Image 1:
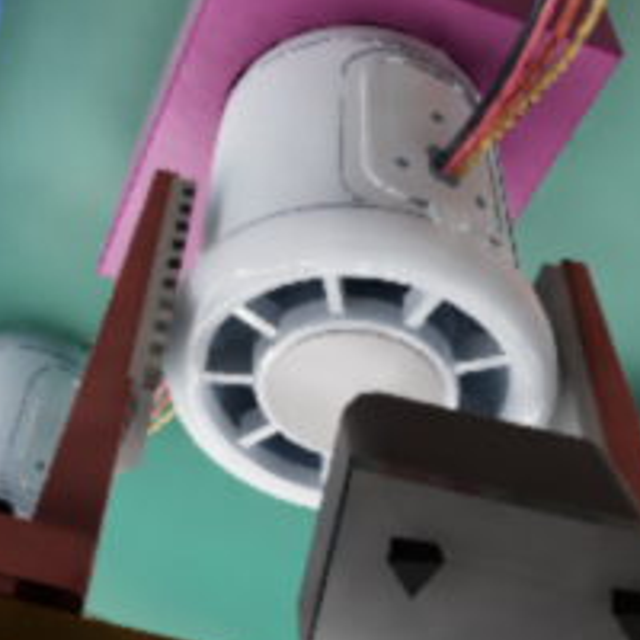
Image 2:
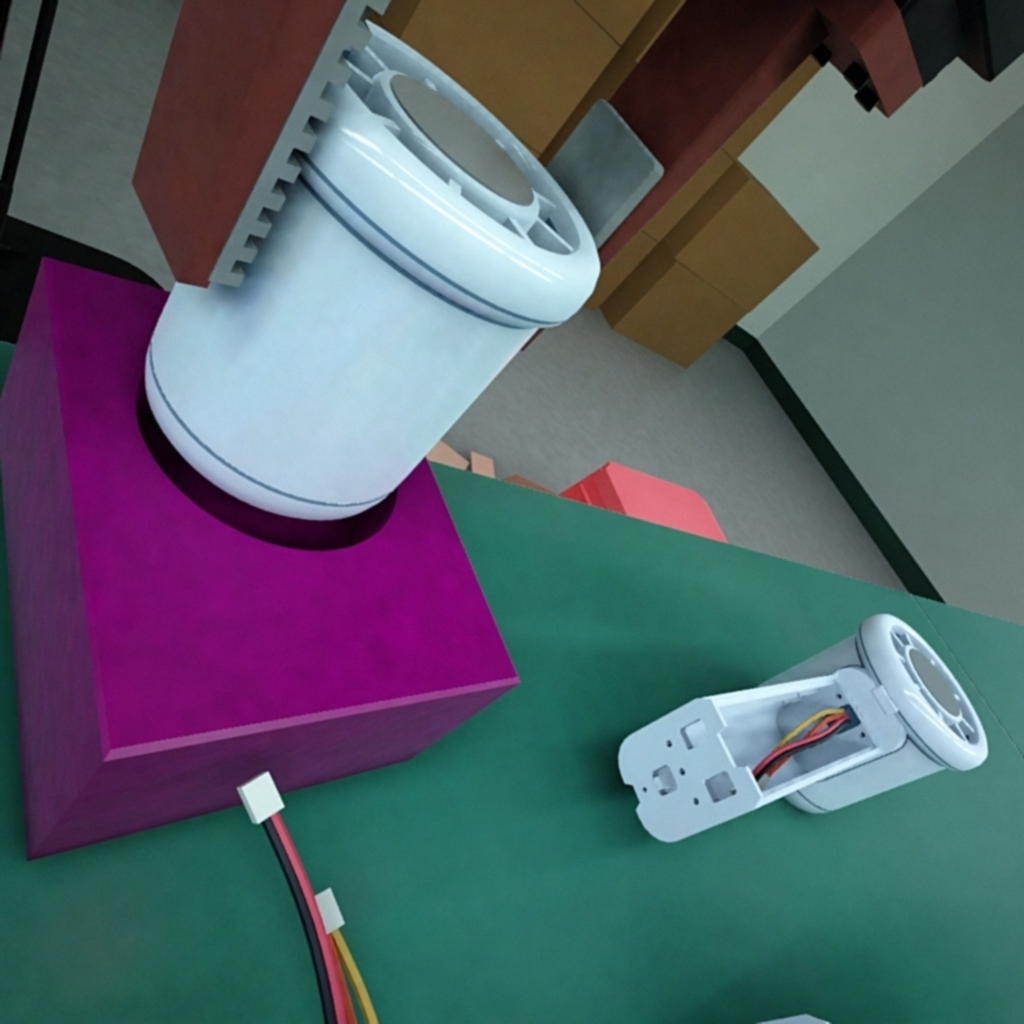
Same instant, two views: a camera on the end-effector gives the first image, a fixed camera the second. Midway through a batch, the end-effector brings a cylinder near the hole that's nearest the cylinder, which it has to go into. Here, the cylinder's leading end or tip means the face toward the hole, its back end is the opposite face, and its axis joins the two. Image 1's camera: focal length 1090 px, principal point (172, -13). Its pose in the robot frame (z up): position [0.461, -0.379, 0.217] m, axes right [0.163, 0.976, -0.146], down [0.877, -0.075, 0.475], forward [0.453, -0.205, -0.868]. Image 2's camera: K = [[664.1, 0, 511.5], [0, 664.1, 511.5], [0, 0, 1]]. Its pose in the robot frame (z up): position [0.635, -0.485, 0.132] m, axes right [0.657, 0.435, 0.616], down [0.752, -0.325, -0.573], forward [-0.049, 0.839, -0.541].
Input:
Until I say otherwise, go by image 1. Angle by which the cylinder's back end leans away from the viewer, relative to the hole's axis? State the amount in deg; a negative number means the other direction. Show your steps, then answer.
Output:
If it were straight, the cylinder would be seen about 36° from end-on
It's seen about 36° from end-on
Its back end leans 36 - 36 = 0°
Final answer: 0

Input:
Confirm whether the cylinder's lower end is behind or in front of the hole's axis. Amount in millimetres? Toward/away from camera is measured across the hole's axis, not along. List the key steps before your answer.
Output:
Image 1: leading end at (353, 129), hole at (351, 138)
Image 2: leading end at (278, 423), hole at (282, 437)
Let g be the gap along the axis, d the offset away from image 1's camera, and s the offset to the right in image 1
s ≈ 0.4 mm
In image 1 it looks -1.6 mm out along the axis: 0.59 g + 0.81 d = -1.6
In image 2 it looks 2.0 mm out along the axis: 0.76 g - 0.34 d + 0.55 s = 2.0
Solving: g = 1.1 mm, d = -2.8 mm
Final answer: 2.8 mm in front
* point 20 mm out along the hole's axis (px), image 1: (351, 204)
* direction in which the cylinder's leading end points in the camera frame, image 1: [0.14, -0.48, 0.87]
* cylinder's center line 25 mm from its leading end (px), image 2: (339, 332)
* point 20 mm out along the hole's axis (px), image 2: (329, 367)
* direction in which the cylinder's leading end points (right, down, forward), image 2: [-0.62, 0.57, 0.54]
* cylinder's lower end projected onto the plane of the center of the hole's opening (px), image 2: (275, 426)
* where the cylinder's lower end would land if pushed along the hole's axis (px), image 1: (354, 126)
